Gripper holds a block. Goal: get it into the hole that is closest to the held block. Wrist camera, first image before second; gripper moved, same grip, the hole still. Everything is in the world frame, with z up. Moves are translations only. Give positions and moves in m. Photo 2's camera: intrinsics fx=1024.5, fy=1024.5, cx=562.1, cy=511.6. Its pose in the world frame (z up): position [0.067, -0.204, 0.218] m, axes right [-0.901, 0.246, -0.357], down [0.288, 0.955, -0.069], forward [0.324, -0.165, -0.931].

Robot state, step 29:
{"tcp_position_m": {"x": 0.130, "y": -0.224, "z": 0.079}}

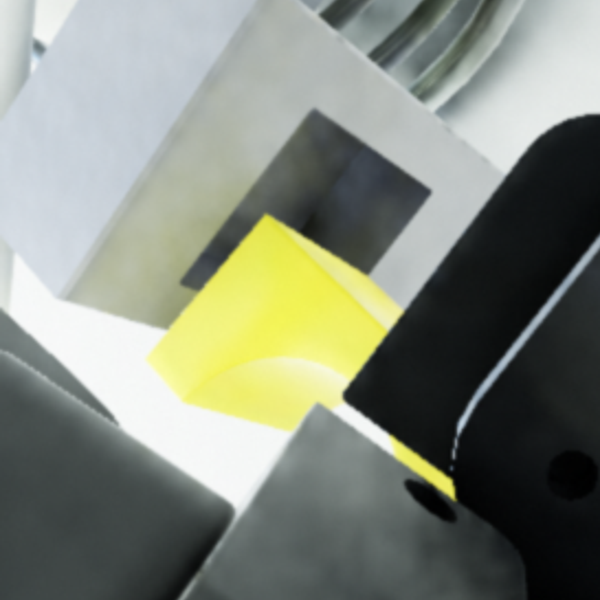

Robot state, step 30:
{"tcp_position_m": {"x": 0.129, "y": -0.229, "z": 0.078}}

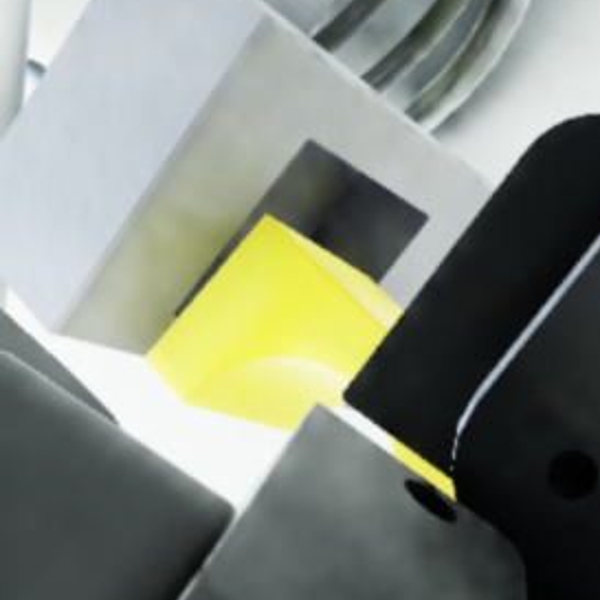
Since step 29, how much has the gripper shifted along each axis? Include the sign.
{"x": -0.001, "y": -0.005, "z": -0.001}

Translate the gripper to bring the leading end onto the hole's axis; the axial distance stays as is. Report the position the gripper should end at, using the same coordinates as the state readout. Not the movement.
{"x": 0.120, "y": -0.235, "z": 0.075}

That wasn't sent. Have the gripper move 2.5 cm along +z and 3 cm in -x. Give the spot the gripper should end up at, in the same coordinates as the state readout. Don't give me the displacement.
{"x": 0.099, "y": -0.229, "z": 0.103}
